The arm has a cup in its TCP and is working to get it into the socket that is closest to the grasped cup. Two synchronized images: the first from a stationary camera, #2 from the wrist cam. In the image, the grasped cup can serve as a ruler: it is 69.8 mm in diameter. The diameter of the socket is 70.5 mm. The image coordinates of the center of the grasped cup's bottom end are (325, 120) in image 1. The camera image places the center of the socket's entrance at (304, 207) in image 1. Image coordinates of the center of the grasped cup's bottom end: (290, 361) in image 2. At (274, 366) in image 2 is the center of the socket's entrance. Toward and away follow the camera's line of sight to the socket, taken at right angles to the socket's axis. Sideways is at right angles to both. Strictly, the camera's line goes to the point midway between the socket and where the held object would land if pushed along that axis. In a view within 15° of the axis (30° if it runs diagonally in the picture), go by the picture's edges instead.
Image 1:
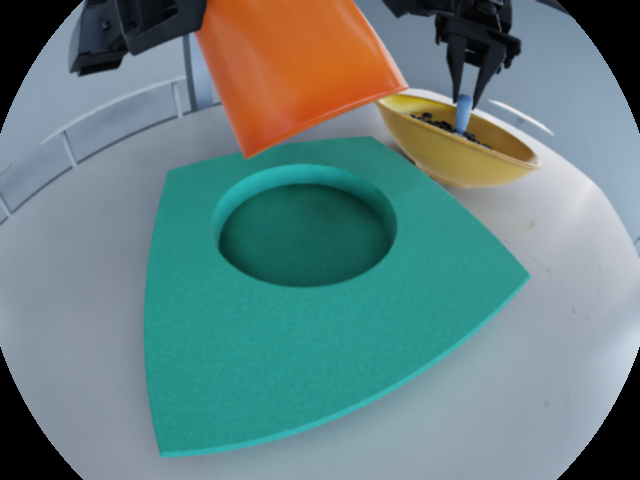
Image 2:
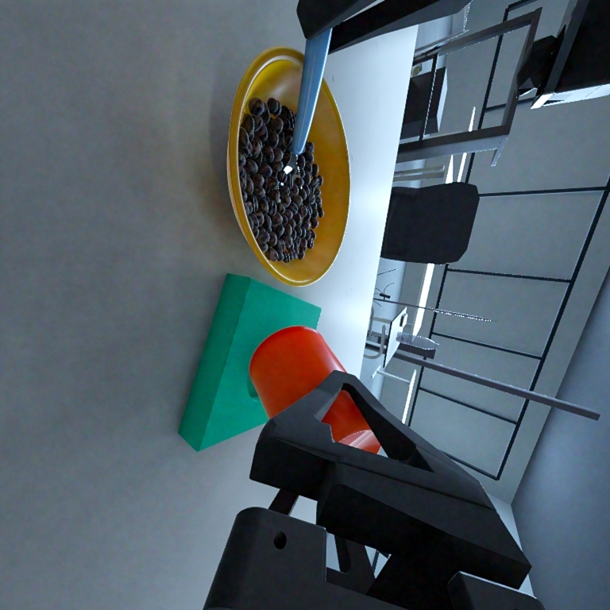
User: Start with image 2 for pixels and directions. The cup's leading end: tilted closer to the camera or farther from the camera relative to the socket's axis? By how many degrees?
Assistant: 21 degrees farther
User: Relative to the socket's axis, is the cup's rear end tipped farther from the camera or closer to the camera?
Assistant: Closer
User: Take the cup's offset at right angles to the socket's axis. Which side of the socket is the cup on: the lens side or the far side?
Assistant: the lens side
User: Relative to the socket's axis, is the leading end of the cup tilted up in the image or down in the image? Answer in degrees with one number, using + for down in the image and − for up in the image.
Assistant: -25
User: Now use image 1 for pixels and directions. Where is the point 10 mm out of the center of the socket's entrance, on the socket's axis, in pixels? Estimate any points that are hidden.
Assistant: (304, 184)
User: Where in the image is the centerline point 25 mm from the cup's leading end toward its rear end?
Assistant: (298, 67)
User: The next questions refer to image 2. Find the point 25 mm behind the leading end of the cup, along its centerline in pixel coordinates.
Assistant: (301, 381)
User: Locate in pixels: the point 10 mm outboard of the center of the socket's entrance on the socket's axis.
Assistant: (282, 370)
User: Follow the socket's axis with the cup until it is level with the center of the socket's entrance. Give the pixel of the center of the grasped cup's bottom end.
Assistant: (267, 351)
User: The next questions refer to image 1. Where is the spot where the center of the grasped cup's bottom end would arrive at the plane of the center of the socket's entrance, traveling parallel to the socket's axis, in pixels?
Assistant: (321, 177)
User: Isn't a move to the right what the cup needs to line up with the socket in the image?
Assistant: No
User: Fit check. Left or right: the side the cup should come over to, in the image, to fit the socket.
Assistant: Left
